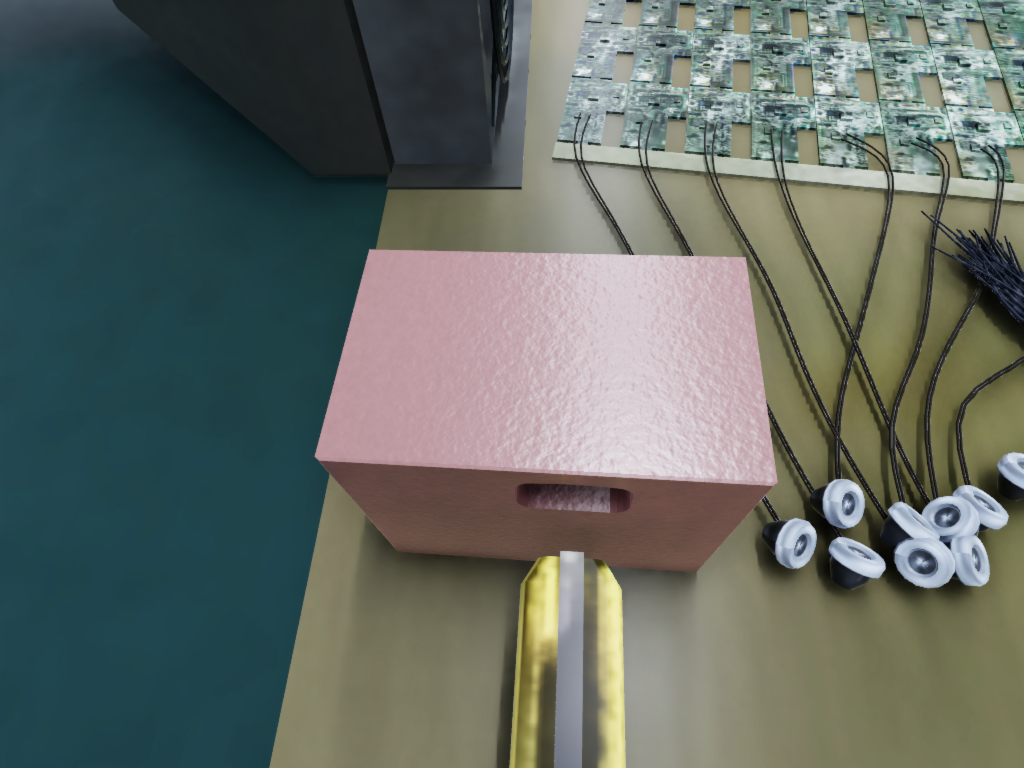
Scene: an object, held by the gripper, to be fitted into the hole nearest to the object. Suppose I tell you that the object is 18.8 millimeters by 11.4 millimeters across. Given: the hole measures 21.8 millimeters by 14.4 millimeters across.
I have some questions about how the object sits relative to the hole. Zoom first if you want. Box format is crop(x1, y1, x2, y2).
crop(420, 320, 840, 740)
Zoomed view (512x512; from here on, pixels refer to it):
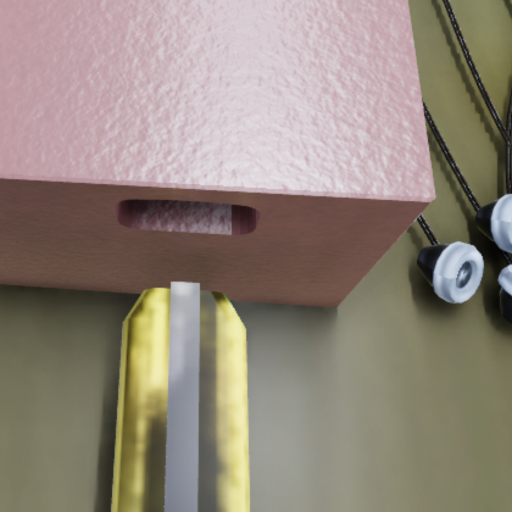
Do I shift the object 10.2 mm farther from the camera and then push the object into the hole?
Not yet. That move goes the wrong way. Move the object 10.2 mm closer to the camera. Then slide it straight in.
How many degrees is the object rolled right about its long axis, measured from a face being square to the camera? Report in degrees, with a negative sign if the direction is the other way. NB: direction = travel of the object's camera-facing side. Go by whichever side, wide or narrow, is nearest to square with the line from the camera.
2
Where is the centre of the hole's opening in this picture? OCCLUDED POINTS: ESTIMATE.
(186, 217)
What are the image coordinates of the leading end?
(184, 292)
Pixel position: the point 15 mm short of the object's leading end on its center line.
(182, 393)
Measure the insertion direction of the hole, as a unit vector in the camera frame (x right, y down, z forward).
[0.08, -0.87, 0.49]
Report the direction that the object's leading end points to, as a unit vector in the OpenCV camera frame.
[0.07, -0.86, 0.51]
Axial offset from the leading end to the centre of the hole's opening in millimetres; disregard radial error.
9.0 mm
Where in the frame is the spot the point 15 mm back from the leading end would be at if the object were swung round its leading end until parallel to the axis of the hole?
(180, 393)
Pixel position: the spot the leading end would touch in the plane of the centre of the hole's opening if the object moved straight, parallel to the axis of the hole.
(186, 237)
